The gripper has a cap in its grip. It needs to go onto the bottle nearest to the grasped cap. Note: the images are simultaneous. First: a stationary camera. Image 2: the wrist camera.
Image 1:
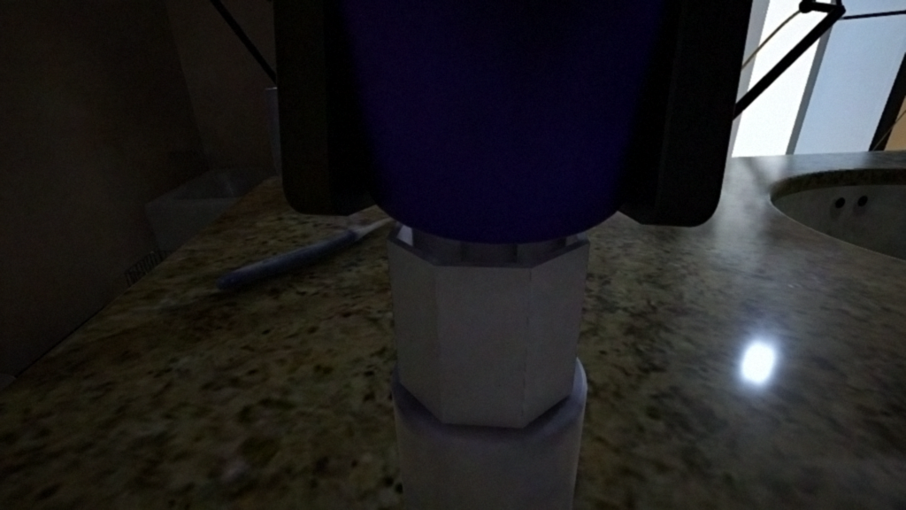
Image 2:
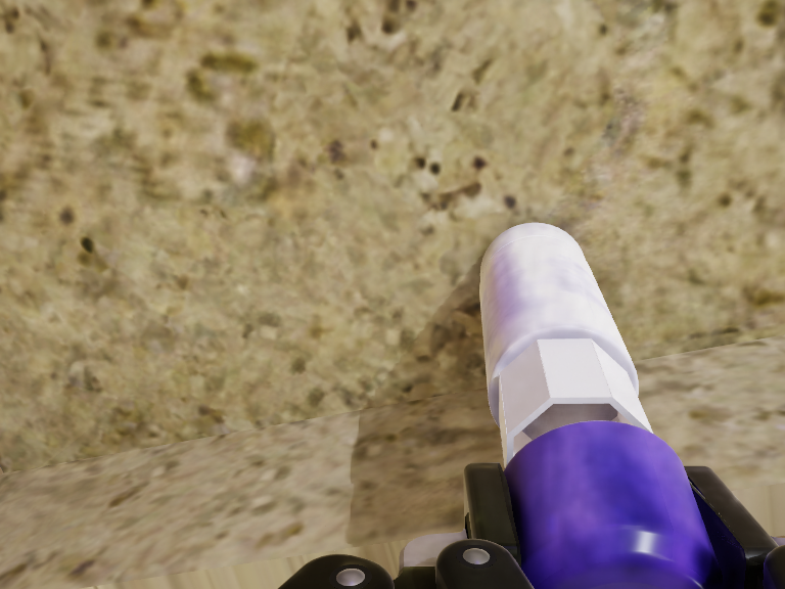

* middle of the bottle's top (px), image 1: [488, 225]
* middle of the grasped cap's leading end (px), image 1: [494, 183]
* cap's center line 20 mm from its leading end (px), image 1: [501, 29]
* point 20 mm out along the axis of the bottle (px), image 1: [489, 88]
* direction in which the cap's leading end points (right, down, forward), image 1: [0.01, 0.82, 0.57]
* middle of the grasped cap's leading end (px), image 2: [589, 486]
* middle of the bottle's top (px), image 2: [579, 459]
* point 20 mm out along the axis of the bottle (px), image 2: [595, 521]
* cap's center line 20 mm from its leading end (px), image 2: [609, 569]
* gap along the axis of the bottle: 7.1 mm
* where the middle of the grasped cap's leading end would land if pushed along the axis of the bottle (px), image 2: [583, 466]
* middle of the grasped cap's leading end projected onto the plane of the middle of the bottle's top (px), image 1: [493, 228]
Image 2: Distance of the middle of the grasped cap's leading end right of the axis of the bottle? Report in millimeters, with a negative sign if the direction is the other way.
0.5
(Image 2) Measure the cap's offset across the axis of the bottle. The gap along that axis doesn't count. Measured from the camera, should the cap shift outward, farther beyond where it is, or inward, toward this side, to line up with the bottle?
Inward
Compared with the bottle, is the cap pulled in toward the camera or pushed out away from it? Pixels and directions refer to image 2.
Pushed out
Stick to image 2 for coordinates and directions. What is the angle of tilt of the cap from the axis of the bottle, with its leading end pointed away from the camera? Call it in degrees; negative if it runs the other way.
-10
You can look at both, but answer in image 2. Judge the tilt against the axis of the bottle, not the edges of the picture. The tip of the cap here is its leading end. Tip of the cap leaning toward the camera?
Yes
